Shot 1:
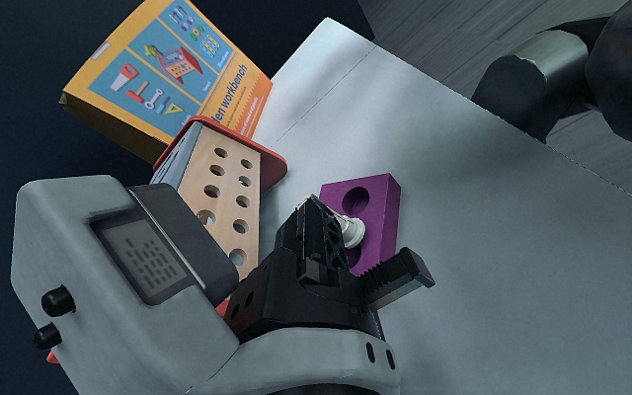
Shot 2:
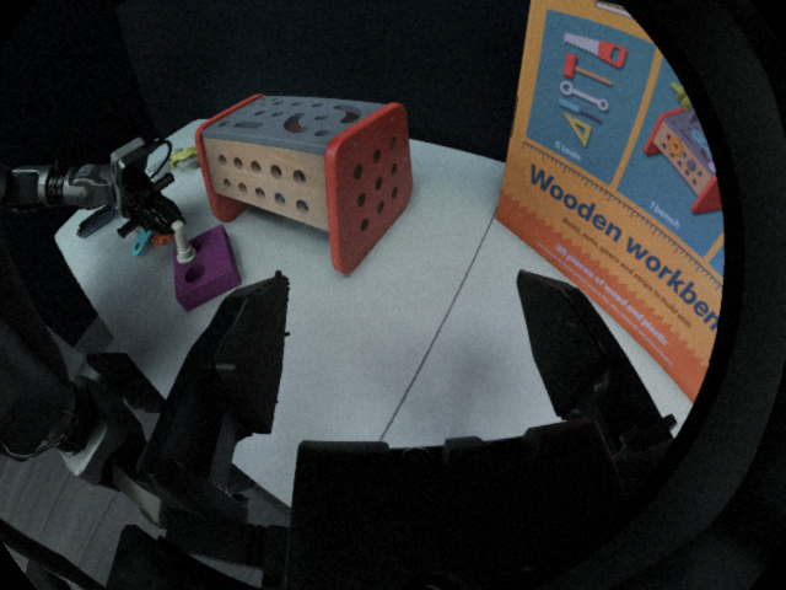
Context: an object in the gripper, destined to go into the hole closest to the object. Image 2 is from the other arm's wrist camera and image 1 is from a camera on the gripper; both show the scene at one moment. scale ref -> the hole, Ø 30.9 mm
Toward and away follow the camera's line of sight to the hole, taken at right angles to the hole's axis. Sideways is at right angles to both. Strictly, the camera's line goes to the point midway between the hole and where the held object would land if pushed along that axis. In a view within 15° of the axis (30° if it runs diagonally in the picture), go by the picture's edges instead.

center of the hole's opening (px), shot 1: [345, 251]
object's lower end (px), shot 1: [354, 234]
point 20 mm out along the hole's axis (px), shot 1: [332, 245]
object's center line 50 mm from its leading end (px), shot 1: [310, 207]
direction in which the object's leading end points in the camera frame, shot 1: [0.76, 0.50, 0.41]
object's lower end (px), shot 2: [187, 257]
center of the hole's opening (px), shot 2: [192, 249]
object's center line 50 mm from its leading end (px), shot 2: [178, 229]
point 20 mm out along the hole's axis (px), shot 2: [185, 239]
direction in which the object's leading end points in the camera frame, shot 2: [-0.24, 0.60, 0.76]
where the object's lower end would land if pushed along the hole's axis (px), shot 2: [188, 258]
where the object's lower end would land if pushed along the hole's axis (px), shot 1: [355, 235]

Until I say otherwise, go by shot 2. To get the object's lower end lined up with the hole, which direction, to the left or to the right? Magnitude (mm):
right, 11.4 mm

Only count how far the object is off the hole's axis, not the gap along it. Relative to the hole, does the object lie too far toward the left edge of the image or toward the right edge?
It lies too far toward the left edge.

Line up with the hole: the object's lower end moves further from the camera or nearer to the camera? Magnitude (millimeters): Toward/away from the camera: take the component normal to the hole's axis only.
further, 12.8 mm

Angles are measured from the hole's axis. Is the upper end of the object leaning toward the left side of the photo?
No
